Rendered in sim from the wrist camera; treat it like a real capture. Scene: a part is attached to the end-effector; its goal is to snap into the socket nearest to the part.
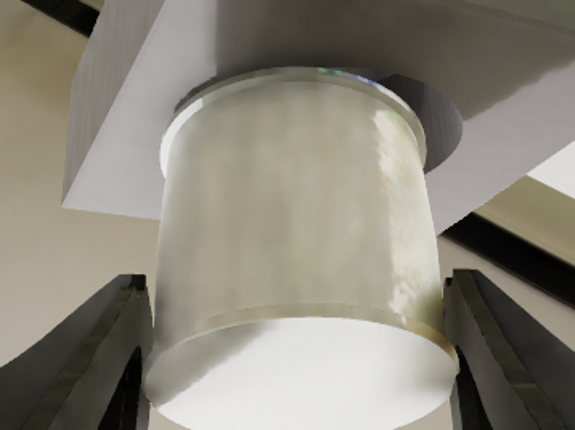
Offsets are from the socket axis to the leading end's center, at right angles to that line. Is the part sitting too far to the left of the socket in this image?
Yes

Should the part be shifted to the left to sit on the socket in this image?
No

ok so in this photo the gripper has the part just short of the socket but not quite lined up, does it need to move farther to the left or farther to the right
farther to the right

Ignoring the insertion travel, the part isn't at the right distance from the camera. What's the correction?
Move it farther from the camera.

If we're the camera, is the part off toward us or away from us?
toward us

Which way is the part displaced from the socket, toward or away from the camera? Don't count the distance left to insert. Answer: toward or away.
toward

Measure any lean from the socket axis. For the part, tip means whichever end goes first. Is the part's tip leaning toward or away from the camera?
It's leaning away from the camera.

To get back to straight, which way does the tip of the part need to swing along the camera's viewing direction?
Toward the camera
